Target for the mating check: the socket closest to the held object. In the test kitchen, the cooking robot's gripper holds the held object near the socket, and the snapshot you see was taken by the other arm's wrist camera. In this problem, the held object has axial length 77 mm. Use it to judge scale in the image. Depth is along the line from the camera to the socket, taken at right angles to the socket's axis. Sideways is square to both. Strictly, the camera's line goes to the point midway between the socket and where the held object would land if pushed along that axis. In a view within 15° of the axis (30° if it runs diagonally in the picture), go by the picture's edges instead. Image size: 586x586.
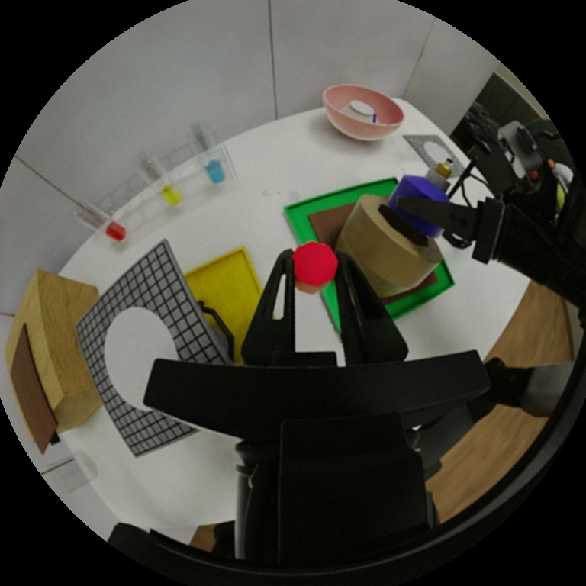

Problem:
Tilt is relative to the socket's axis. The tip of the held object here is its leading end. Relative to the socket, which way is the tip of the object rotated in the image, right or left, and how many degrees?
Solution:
Right, 2 degrees
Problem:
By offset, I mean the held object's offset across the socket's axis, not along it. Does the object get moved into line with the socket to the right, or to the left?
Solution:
left
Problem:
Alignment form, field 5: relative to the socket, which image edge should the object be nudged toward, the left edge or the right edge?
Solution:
Left edge
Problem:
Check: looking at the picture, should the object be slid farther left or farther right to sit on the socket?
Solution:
Farther left
